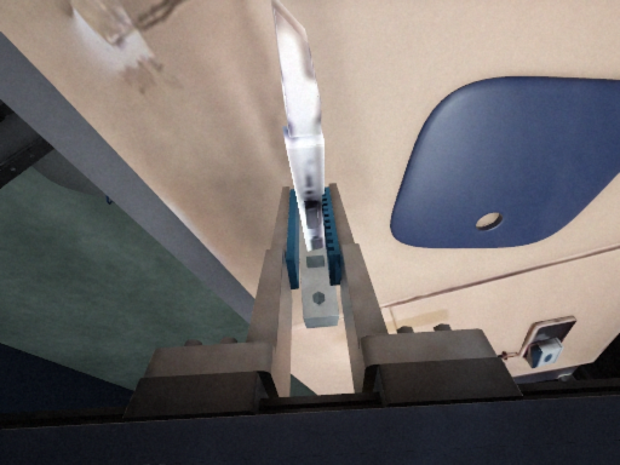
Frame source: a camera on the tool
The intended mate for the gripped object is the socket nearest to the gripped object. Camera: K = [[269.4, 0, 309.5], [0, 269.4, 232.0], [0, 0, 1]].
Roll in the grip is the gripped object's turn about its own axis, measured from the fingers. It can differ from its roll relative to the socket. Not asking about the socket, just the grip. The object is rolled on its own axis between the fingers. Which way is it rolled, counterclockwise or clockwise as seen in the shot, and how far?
Counterclockwise, 7.4°
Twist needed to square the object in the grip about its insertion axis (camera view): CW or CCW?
CW
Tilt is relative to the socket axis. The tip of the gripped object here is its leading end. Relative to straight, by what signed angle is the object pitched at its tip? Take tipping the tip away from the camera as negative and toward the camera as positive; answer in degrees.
-9.2°
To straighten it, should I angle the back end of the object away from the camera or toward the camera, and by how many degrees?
Away from the camera, 9.2 degrees
